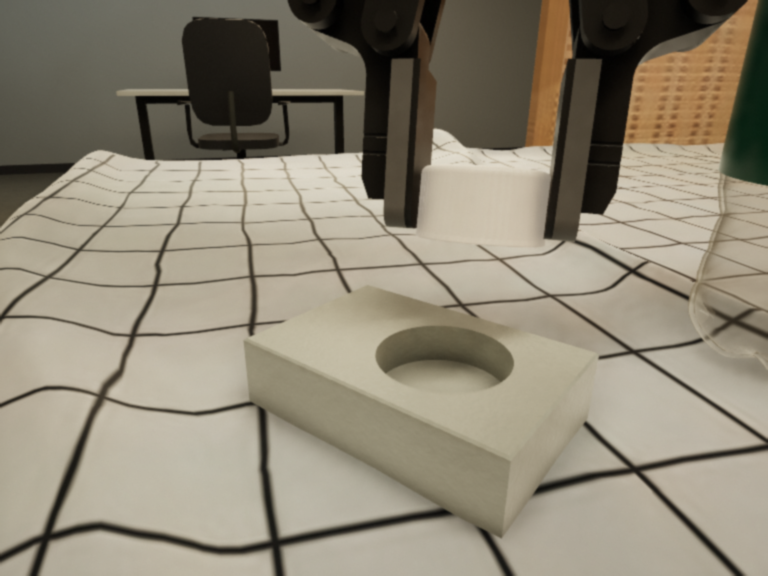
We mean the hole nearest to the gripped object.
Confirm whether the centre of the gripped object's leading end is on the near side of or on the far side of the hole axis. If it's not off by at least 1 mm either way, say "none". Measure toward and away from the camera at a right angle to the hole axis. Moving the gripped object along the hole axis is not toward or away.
far side
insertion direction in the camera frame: [-0.01, 0.93, 0.37]

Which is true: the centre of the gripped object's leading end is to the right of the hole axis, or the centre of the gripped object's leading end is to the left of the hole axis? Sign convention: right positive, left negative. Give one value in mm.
7

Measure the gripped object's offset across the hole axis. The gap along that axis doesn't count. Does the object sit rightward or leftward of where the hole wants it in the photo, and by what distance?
Rightward, 7 mm
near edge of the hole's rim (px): [439, 392]
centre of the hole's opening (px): [443, 355]
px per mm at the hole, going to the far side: 2.1

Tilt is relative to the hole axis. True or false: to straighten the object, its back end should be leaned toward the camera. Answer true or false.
true

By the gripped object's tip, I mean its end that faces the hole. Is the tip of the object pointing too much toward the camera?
Yes
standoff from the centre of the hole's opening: 24 mm
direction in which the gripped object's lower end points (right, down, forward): [-0.07, 0.98, 0.17]
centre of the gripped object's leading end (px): [478, 240]
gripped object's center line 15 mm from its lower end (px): [485, 178]

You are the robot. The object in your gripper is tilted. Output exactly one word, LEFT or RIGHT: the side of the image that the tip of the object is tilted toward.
LEFT

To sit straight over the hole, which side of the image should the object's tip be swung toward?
Right
